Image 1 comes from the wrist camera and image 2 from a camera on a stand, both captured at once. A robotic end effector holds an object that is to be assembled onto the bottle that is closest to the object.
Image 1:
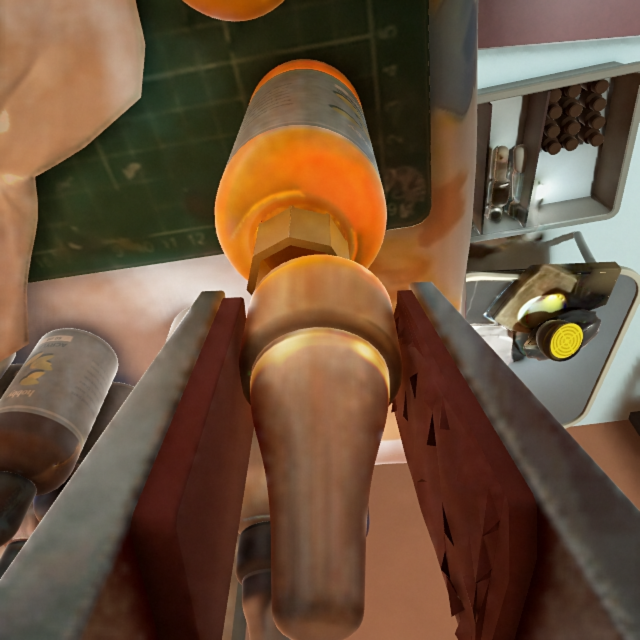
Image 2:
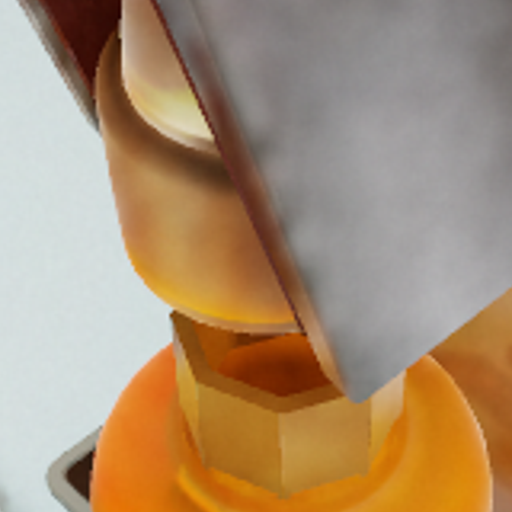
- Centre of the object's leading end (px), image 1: (320, 317)
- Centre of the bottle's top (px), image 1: (298, 283)
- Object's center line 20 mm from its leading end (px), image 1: (319, 409)
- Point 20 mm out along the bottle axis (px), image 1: (294, 367)
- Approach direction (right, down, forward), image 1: [-0.01, -0.64, 0.77]
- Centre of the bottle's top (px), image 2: (288, 318)
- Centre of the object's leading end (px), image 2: (277, 212)
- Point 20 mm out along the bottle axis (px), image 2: (285, 111)
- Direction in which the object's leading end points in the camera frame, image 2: [0.10, 0.60, 0.80]
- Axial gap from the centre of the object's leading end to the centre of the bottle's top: 7.3 mm
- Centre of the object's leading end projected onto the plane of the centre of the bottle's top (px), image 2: (278, 280)
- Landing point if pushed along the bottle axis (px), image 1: (320, 290)

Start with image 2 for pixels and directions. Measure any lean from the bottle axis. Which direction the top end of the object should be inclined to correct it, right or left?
It should be inclined to the right.

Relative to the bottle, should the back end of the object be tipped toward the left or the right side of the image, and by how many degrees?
Toward the right side, 3 degrees

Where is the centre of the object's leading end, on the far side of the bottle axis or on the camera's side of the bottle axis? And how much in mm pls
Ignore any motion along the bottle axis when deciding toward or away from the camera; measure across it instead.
3.9 mm to the far side

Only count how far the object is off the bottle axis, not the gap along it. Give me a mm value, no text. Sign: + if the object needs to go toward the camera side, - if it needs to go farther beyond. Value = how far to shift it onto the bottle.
3.9

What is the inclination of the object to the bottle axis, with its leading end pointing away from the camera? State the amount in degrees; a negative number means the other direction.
3

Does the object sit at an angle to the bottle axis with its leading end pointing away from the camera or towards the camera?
Away

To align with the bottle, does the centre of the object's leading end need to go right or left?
Right

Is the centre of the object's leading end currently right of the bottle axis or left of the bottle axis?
Left

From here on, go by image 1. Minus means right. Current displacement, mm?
-3.7 mm

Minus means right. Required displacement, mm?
3.7 mm
